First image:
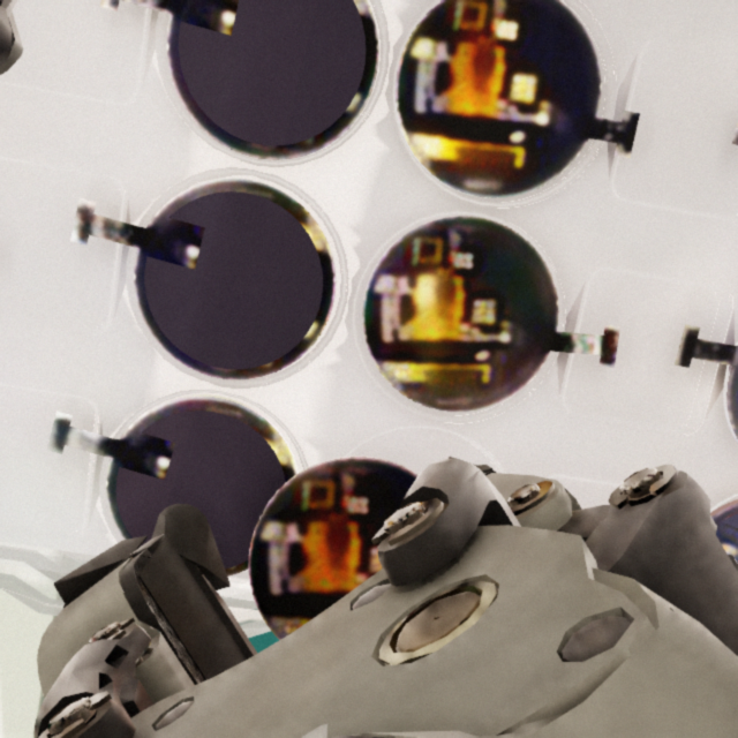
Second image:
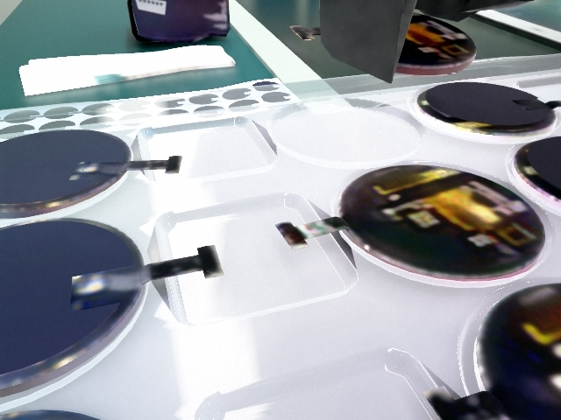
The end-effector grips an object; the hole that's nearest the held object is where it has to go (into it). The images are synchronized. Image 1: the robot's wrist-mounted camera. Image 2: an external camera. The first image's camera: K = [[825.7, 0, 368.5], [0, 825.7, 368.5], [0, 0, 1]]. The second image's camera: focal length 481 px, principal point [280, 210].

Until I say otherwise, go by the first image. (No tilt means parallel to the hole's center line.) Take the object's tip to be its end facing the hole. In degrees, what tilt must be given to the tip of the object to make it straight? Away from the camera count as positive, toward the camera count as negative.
-9°
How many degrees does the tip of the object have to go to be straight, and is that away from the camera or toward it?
9°, toward the camera
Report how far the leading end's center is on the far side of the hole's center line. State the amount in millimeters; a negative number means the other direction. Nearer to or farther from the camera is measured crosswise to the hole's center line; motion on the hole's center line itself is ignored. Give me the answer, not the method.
-4
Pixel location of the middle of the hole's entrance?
[416, 524]
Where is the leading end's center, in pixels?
[357, 561]
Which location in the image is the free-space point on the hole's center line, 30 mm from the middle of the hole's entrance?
[430, 579]
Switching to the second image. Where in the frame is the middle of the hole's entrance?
[345, 125]
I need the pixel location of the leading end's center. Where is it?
[395, 43]
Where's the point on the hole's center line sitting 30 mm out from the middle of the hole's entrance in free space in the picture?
[353, 26]
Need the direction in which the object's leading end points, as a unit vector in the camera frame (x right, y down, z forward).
[-0.09, 0.76, 0.65]
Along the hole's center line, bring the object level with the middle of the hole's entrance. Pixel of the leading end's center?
[386, 118]
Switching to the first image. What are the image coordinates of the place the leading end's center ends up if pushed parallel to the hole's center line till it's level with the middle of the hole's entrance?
[354, 520]
